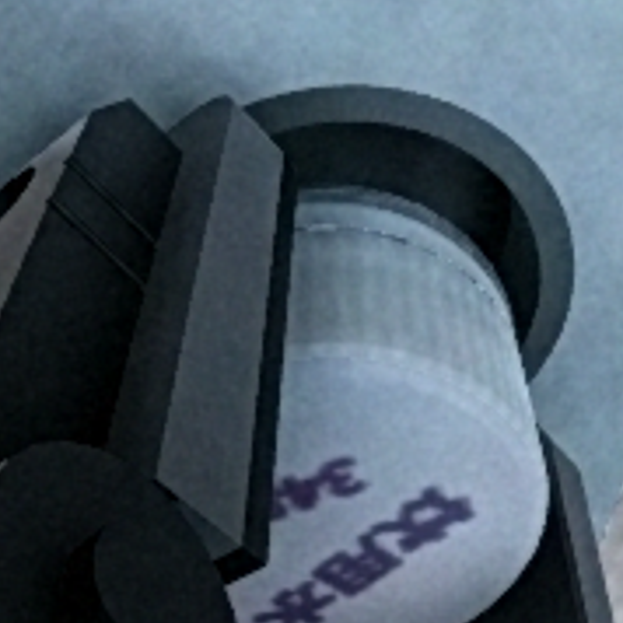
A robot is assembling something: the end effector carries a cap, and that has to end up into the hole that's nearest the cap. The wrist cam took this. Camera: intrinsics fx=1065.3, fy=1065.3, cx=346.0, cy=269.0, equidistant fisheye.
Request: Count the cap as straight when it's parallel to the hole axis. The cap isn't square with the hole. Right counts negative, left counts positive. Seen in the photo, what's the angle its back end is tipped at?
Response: 3°
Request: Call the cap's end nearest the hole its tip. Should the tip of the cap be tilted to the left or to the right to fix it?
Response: The tip should be tilted to the left.
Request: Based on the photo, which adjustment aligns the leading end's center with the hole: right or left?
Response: Right
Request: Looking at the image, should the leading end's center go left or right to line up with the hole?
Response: Right
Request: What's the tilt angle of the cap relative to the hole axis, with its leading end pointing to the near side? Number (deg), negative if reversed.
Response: -2
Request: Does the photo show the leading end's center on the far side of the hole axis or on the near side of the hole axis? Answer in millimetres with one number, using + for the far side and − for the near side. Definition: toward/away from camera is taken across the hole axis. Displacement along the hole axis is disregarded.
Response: 1.8
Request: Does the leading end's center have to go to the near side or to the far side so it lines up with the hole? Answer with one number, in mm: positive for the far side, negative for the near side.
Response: -1.8
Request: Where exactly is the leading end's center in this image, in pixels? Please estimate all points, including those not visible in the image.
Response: [317, 358]
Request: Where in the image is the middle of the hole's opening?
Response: [340, 306]
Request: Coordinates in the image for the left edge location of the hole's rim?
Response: [138, 334]
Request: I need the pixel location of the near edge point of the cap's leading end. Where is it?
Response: [291, 183]
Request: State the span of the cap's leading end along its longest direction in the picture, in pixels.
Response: 394
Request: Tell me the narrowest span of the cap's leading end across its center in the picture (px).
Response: 315
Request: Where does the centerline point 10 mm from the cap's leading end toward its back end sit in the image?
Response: [321, 443]
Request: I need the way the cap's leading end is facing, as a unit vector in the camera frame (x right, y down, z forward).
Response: [-0.05, -0.54, 0.84]
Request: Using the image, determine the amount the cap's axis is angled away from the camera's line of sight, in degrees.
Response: 38
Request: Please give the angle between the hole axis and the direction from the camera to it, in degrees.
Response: 37
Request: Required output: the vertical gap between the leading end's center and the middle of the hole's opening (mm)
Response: 3.9
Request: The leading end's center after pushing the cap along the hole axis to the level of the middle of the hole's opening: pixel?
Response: [313, 327]
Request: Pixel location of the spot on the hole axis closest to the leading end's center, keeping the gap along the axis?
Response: [345, 336]
